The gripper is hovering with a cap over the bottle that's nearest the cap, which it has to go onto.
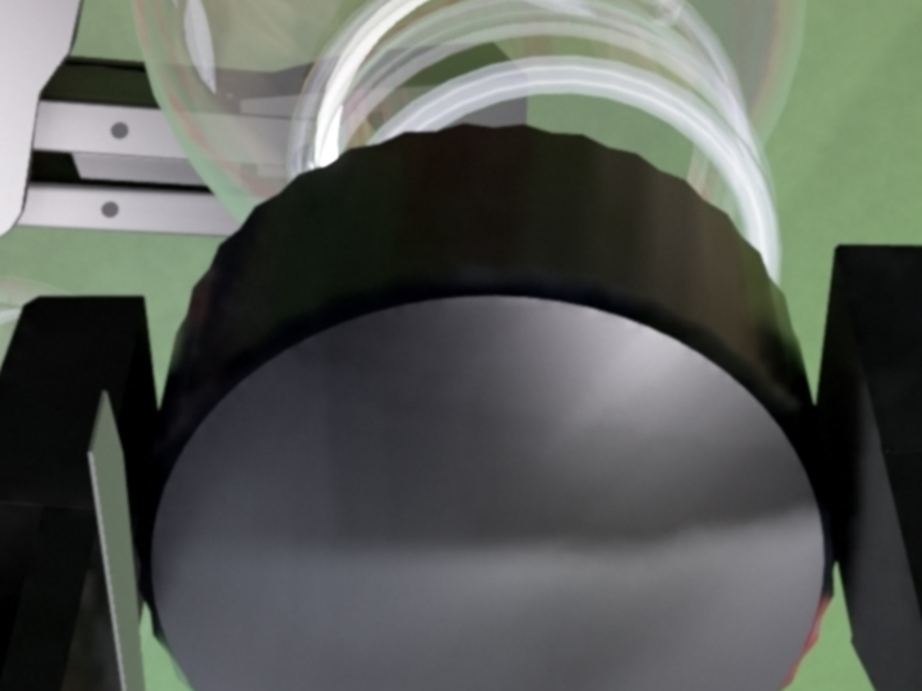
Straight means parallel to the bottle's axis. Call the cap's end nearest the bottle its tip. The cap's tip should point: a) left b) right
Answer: a
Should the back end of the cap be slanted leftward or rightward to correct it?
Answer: It should be slanted rightward.
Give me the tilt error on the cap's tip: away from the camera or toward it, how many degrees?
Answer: Toward the camera, 3°
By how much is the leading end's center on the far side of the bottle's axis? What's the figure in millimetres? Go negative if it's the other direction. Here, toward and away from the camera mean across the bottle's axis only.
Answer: -1.4
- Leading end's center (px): [487, 405]
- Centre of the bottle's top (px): [553, 285]
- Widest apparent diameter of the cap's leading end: 632 px
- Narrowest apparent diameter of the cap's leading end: 521 px
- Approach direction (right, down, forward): [-0.12, -0.47, 0.87]
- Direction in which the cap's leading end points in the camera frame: [-0.03, -0.53, 0.84]
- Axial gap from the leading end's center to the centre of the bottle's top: 16.2 mm
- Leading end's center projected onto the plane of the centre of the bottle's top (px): [464, 289]
